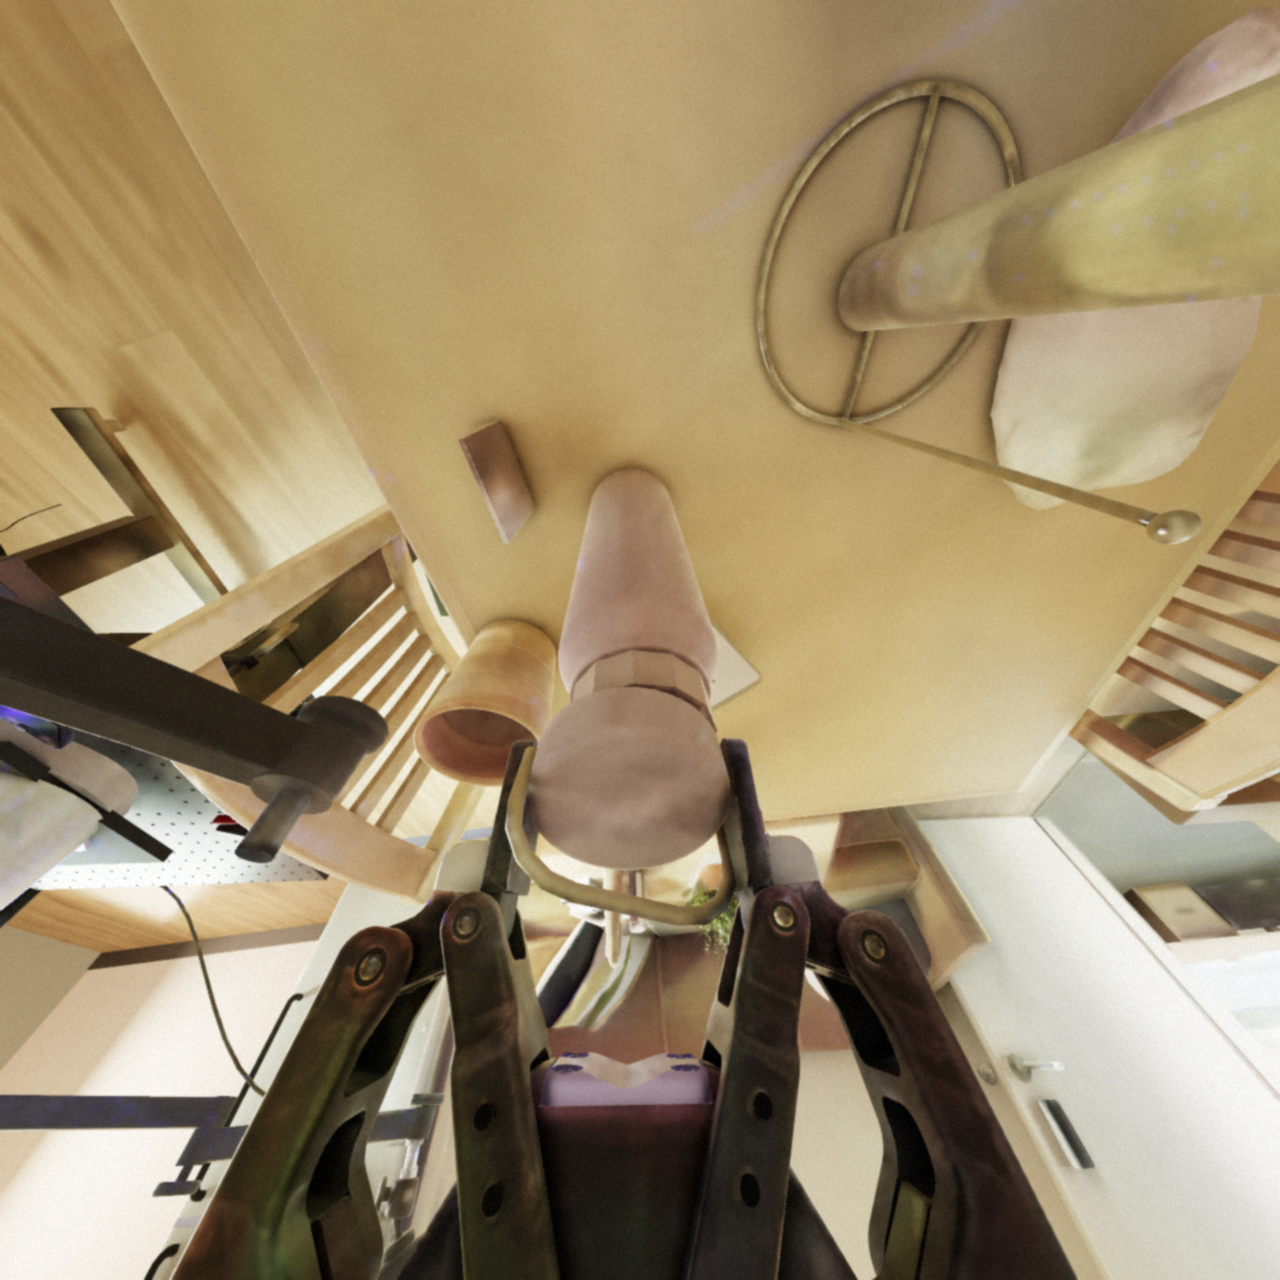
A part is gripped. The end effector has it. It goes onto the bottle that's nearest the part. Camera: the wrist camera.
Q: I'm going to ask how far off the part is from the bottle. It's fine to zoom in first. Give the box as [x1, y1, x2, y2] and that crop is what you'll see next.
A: [430, 610, 840, 1020]
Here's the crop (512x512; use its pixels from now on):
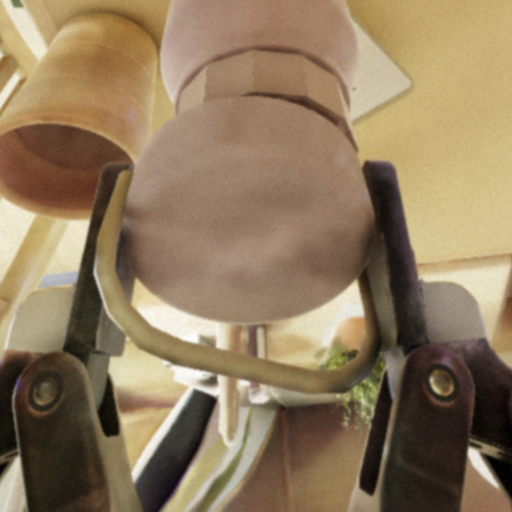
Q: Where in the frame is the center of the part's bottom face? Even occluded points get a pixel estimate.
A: (248, 188)
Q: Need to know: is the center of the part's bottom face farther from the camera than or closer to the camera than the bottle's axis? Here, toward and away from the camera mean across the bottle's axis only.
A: closer
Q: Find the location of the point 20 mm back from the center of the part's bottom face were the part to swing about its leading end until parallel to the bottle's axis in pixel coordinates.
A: (249, 262)
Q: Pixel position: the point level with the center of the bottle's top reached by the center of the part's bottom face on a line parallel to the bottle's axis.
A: (248, 153)
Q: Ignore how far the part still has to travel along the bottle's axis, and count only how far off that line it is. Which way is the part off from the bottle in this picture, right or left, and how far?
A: Left, 4.6 mm
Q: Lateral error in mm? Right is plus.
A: -4.6 mm
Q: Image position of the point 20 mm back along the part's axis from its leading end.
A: (248, 254)
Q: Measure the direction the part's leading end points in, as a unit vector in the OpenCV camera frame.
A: [-0.02, -0.47, 0.88]
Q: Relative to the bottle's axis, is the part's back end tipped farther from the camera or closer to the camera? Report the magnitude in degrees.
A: 9 degrees closer
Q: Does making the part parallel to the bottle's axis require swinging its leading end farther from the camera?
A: no
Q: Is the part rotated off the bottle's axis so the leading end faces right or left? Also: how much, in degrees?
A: 1 degree right
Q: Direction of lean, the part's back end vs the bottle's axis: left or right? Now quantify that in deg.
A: 1 degree left
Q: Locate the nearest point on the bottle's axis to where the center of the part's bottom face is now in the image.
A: (266, 194)
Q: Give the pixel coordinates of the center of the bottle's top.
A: (264, 160)
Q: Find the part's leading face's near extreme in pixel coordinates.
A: (244, 94)
